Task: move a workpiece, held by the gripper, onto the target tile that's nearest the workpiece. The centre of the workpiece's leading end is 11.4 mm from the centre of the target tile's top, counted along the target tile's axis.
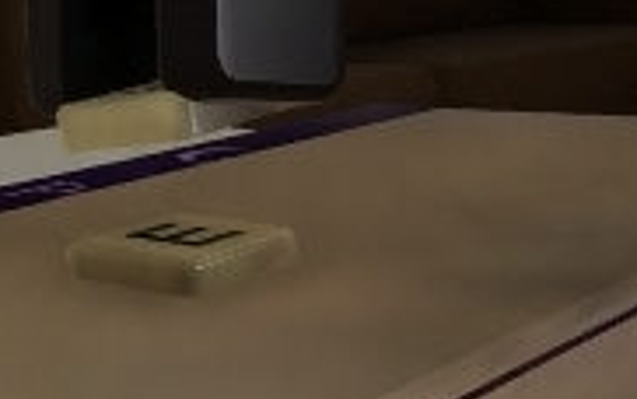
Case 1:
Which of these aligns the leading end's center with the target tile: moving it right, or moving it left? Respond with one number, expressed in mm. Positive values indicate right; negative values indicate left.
-0.2

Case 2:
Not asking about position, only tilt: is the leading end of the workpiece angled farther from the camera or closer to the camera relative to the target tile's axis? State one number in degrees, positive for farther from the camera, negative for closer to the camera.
-2

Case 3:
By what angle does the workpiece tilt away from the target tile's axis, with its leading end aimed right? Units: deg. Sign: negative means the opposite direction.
8

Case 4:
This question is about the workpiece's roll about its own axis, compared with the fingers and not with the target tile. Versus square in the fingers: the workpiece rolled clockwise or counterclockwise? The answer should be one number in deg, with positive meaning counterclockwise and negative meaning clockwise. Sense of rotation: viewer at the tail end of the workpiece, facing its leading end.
3
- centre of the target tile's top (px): [180, 234]
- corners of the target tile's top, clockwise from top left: [59, 241], [174, 210], [302, 227], [187, 262]
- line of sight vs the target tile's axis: 78 degrees
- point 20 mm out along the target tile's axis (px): [173, 48]
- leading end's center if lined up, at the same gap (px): [176, 130]
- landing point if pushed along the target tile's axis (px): [182, 233]
